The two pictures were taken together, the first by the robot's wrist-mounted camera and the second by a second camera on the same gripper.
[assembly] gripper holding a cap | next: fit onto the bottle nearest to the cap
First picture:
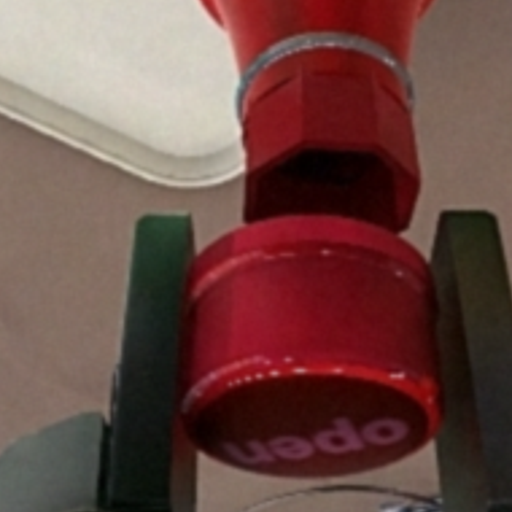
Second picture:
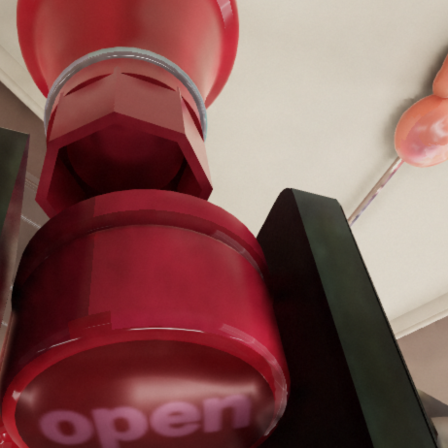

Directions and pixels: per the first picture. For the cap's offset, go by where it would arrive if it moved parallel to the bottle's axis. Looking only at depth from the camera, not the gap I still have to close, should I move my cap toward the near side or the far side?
Toward the far side.
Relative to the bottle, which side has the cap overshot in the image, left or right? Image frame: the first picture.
Left
